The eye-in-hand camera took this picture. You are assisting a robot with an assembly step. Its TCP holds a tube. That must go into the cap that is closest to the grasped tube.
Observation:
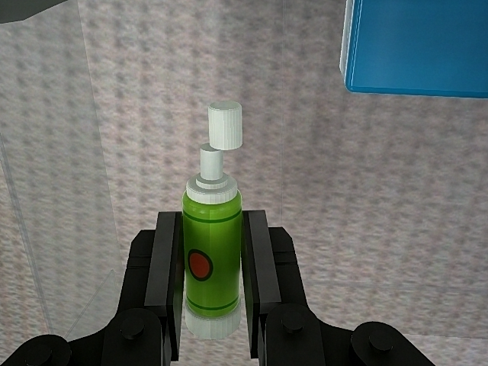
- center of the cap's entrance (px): (225, 143)
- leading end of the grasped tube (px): (211, 146)
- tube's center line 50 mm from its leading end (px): (213, 288)
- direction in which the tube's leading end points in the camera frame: [0.02, -0.89, -0.46]
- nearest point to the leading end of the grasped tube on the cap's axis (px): (225, 144)
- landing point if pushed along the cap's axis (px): (211, 146)
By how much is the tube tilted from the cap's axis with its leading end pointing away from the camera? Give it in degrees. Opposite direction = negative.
-1
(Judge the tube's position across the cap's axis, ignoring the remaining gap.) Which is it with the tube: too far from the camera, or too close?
Too close to the camera, 1.7 mm.
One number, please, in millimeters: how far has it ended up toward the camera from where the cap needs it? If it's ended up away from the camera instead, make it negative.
+1.7 mm
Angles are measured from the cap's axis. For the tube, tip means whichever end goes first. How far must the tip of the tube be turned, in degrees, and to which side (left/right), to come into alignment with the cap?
2 degrees, left
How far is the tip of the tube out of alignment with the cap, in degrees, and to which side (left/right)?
2 degrees, right
